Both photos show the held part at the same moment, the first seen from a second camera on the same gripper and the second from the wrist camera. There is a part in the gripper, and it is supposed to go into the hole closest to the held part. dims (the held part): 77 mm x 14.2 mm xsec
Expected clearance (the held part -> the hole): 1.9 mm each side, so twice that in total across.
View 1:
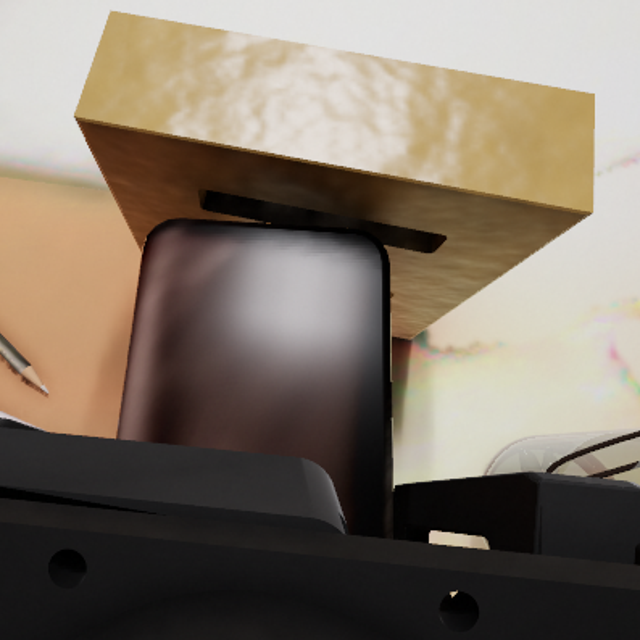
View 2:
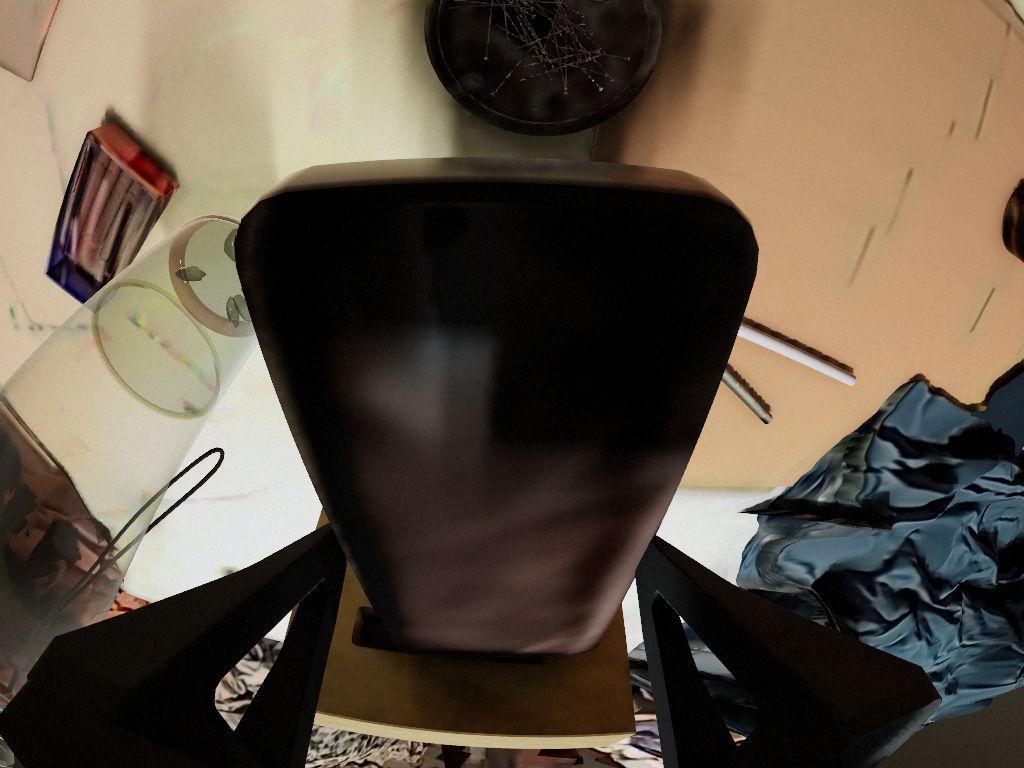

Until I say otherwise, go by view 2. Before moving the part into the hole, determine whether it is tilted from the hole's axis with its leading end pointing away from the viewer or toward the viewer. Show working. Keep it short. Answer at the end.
If it were straight, the part would be seen about 21° from end-on
It's seen about 19° from end-on
Its rear end leans 21 - 19 = 2° toward the viewer, so its leading end points away from the viewer
Answer: away
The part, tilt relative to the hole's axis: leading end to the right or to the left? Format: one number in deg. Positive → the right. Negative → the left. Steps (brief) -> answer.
Leading end at (495, 641)
50 mm back along its center line: (494, 588)
If it were straight, that would be at (517, 587)
The difference has a component of 21.2 px to the left
At about 3.31 px/mm, that's 21.2 / 3.31 = 6.4 mm
Its rear end leans asin(6.4 / 50) = 7° that way, so its leading end points to the right
Answer: 7
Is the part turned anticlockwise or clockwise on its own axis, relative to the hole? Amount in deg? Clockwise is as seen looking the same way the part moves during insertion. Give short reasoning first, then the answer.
Across its leading end, its midline runs from (412, 637) to (579, 639)
Matched to the hole, that would run from (412, 636) to (579, 641)
So it's rolled about 1° anticlockwise
Answer: anticlockwise, 1°
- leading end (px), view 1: (266, 229)
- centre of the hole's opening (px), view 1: (318, 222)
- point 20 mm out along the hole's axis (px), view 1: (308, 279)
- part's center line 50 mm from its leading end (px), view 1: (257, 385)
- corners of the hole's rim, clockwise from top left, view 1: (197, 187), (449, 236), (432, 254), (200, 209)
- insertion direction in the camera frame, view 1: [0.20, -0.92, 0.33]
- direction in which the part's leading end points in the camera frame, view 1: [0.07, -0.94, 0.35]
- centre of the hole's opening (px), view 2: (453, 638)
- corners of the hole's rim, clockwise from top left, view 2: (358, 605), (551, 625), (553, 664), (350, 644)
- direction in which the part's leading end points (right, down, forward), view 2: [-0.03, 0.77, 0.64]
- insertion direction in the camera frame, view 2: [-0.16, 0.76, 0.62]
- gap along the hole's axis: 6.7 mm
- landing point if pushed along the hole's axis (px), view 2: (493, 646)
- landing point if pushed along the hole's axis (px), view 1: (270, 210)
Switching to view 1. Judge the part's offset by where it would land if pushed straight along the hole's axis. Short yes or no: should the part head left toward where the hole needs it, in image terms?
No
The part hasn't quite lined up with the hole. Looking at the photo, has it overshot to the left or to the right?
It has overshot to the left.
